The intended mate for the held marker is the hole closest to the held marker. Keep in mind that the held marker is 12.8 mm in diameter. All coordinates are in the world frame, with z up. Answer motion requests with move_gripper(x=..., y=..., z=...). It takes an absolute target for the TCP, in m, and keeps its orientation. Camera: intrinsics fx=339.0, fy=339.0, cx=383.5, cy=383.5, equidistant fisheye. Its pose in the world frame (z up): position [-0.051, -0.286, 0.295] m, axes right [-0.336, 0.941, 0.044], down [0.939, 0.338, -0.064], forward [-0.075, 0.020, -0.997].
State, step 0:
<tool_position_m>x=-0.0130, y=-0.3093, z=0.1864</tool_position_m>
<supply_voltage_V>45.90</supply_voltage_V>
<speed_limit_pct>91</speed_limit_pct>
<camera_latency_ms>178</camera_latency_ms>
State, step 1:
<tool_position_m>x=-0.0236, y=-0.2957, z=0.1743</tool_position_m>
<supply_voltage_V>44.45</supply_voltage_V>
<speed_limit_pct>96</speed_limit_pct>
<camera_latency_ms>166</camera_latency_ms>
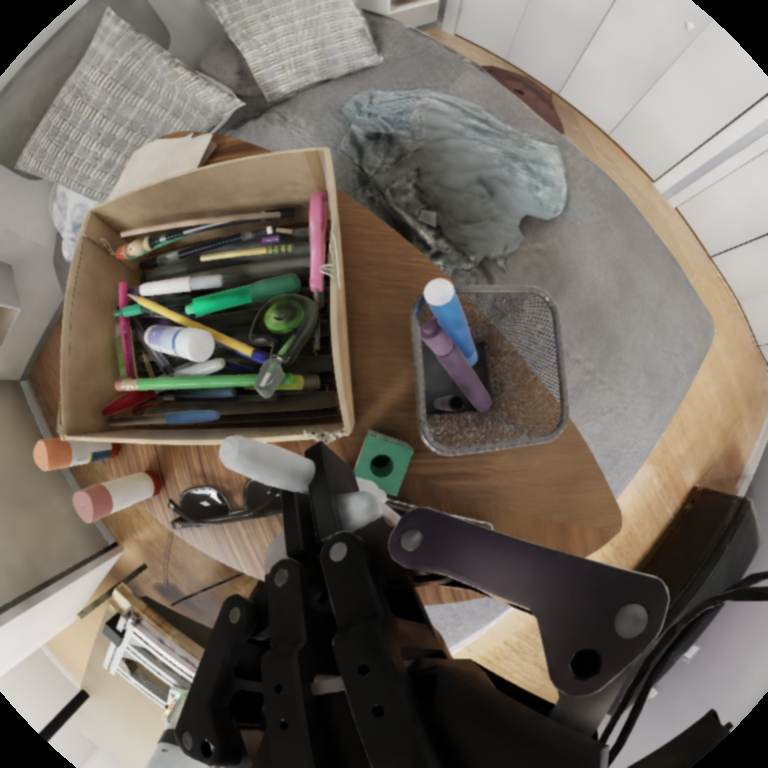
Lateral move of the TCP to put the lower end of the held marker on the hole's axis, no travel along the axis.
move_gripper(x=-0.0283, y=-0.2968, z=0.1743)
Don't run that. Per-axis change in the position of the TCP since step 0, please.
x=-0.0106, y=0.0136, z=-0.0121
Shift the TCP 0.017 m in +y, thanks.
move_gripper(x=-0.0236, y=-0.2787, z=0.1743)
